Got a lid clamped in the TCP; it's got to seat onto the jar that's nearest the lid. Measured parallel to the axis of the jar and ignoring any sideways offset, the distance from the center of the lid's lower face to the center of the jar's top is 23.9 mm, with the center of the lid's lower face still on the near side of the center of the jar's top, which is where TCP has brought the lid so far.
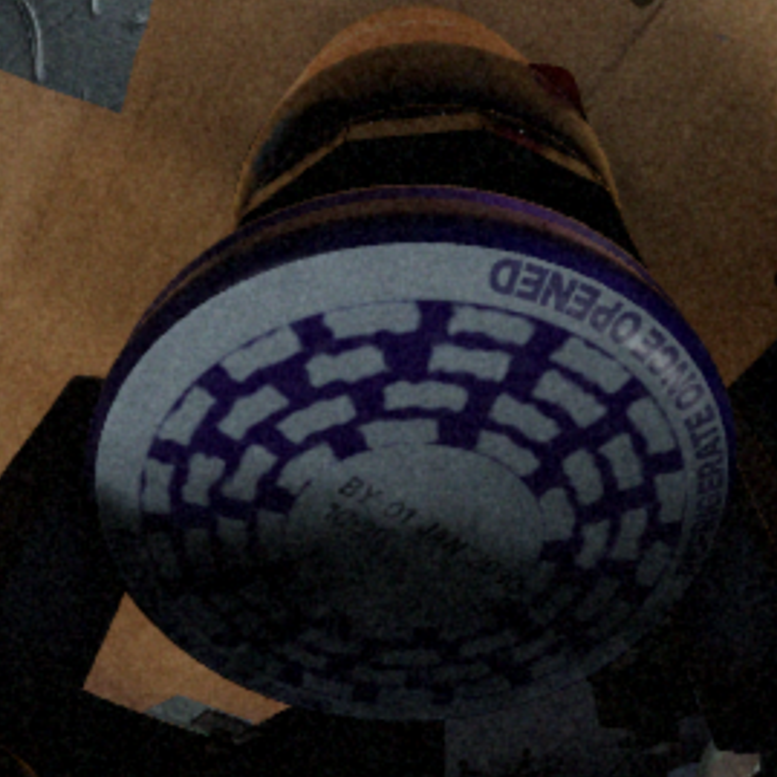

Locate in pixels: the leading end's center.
(412, 500)
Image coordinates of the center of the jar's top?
(435, 349)
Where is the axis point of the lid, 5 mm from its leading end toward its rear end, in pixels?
(414, 531)
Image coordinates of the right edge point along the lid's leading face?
(705, 468)
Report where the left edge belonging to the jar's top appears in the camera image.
(216, 355)
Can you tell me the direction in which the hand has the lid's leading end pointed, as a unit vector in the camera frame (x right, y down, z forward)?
[-0.01, -0.33, 0.94]
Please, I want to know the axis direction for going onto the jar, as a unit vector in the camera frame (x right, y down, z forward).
[0.00, -0.48, 0.88]
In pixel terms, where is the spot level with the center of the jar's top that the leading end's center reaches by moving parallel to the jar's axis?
(411, 365)
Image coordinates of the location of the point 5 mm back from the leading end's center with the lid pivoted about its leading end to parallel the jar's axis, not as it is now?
(413, 537)
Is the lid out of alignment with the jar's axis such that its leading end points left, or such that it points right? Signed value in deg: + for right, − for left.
-2
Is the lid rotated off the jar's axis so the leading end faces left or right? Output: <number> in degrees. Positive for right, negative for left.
-2
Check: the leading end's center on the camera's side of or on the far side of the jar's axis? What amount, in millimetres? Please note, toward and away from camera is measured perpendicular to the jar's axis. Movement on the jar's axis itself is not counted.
Far side, 2.5 mm
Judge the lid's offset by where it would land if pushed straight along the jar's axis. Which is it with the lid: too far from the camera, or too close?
Too far from the camera, 2.5 mm.
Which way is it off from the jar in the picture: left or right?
Left
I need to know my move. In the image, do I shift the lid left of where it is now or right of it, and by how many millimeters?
Right of it, 3.4 mm
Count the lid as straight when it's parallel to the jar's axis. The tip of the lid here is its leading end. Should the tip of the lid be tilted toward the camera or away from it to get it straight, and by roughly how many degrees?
Toward the camera, 10°
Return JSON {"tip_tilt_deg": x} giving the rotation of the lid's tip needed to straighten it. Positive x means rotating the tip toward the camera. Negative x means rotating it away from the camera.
{"tip_tilt_deg": 10}
